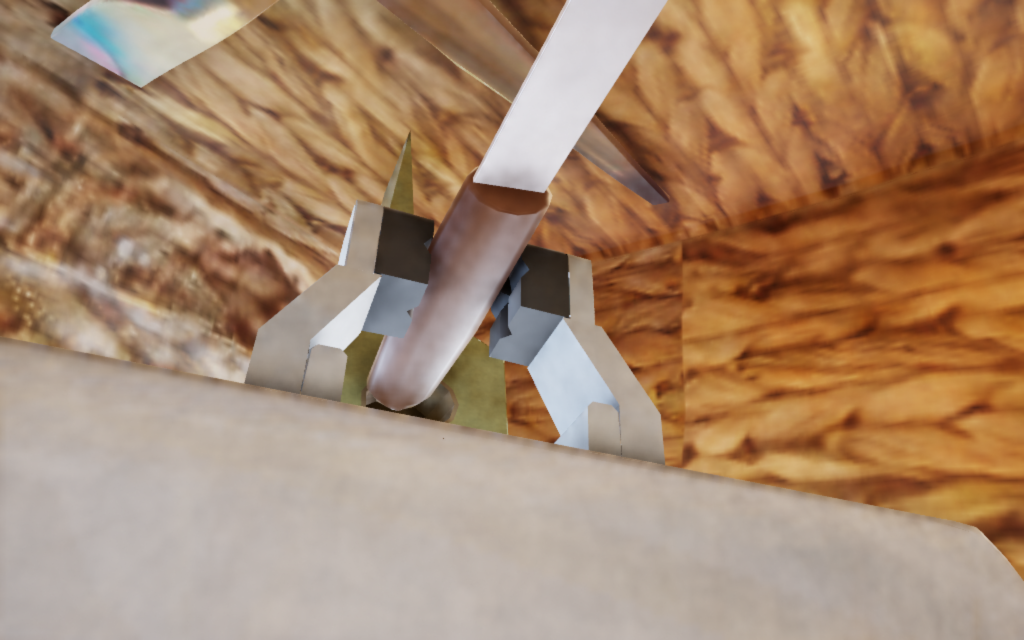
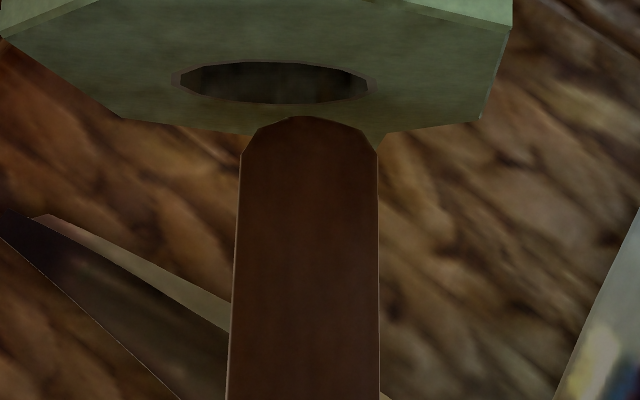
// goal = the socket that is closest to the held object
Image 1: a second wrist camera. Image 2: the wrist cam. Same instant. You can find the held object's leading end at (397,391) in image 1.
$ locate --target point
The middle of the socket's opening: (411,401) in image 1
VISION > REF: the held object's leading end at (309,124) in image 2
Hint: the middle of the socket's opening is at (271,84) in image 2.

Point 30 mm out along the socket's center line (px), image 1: (443,360)
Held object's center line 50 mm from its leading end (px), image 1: (452,294)
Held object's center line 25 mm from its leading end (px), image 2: (302,335)
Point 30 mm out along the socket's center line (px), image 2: (256,337)
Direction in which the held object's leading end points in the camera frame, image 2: [0.03, -1.00, 0.09]
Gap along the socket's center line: 4.7 mm
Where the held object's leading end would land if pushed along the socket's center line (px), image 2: (310,87)
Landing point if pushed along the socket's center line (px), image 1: (393,397)

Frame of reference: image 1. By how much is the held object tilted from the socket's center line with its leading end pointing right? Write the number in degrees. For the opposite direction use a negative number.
+1

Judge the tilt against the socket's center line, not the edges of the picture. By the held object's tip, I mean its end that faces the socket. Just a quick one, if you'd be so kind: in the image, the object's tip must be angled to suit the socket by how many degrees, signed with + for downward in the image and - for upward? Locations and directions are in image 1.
-4°

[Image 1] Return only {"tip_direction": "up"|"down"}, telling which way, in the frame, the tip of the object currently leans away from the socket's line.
{"tip_direction": "down"}

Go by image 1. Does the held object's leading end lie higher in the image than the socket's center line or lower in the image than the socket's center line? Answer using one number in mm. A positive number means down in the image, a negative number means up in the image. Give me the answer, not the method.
-0.6

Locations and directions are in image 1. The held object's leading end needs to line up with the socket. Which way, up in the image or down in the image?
Down

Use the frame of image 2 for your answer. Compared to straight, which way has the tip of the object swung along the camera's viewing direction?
Toward the camera
